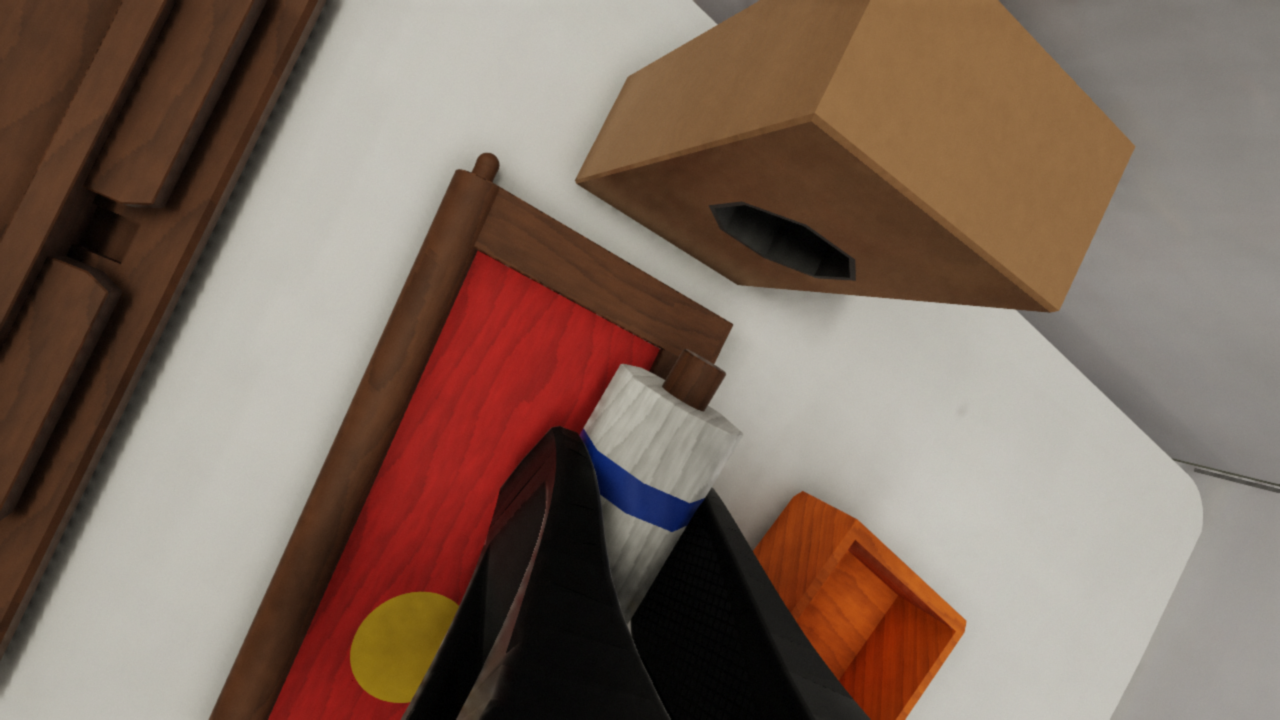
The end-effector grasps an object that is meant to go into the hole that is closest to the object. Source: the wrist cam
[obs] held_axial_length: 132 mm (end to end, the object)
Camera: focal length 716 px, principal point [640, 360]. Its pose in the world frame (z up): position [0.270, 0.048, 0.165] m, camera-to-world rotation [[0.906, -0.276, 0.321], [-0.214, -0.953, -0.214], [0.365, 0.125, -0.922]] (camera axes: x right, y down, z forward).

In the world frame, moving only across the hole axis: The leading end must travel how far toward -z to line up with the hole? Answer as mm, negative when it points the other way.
2

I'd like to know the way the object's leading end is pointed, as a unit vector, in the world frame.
[0.66, 0.73, 0.18]

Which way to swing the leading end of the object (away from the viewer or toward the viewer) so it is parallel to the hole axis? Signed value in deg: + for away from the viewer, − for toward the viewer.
9

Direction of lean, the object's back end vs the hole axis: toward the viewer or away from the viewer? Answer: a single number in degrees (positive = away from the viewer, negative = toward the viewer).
9

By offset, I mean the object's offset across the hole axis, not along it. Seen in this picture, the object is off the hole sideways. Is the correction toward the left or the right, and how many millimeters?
Toward the right, 3 mm

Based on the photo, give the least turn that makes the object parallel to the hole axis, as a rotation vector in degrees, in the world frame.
[-8, 7, 0]

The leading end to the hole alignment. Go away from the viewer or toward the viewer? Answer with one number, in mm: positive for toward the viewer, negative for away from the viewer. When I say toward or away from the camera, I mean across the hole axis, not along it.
-4

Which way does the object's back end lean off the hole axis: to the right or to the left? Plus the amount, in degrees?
Left, 5°

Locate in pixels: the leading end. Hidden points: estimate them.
[705, 360]

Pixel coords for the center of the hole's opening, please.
[782, 243]

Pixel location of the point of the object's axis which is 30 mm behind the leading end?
[622, 499]

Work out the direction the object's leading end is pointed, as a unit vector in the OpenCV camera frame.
[0.50, -0.86, -0.11]

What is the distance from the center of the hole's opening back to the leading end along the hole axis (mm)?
27 mm

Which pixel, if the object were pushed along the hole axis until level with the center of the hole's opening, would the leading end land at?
[769, 230]
